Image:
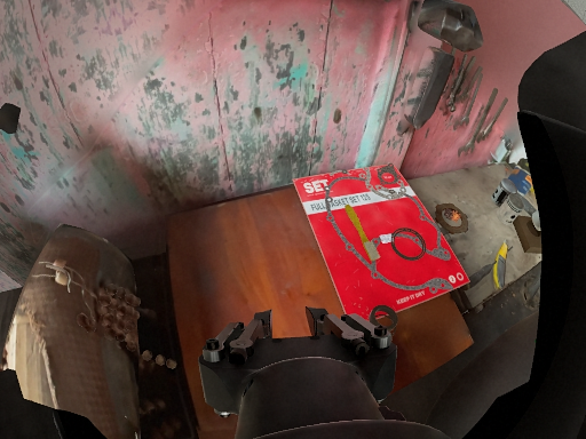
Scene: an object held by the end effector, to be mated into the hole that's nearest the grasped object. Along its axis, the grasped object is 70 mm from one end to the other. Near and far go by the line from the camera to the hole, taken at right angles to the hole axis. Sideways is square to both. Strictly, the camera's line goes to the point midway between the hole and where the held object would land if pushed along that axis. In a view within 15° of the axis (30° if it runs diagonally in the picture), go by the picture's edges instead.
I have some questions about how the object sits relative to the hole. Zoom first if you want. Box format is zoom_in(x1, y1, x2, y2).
zoom_in(466, 150, 586, 270)
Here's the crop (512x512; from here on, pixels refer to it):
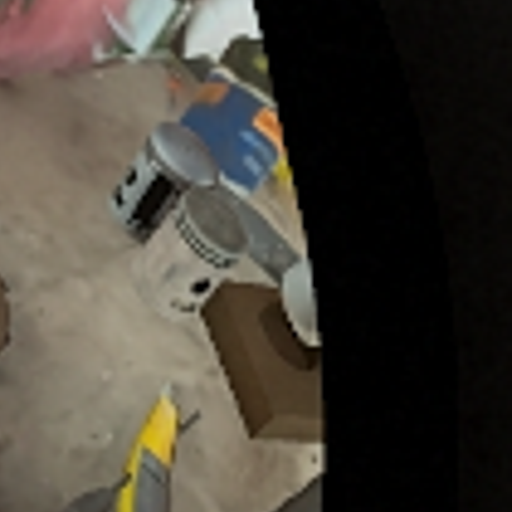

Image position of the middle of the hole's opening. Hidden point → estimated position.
(289, 335)

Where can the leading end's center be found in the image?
(305, 310)

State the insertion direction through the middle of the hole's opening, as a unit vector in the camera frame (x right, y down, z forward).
[-0.02, 0.61, 0.79]

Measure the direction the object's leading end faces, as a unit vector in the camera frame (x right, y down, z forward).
[-0.10, 0.48, 0.87]

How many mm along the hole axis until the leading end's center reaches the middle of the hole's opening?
Hard to tell from this far: probably 0 to 43 mm. A closer look would help.

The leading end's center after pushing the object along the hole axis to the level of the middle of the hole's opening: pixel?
(284, 333)

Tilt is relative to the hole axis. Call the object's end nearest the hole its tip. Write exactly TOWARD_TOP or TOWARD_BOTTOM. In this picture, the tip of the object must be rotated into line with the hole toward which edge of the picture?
TOWARD_BOTTOM

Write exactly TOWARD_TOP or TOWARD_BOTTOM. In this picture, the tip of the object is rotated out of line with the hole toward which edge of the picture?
TOWARD_TOP

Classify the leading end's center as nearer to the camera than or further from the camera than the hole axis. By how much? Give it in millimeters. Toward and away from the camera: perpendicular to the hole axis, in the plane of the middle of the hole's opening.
Can't tell exactly from this view: probably between 28.0 mm nearer and 0.0 mm. A closer look or another angle would help.
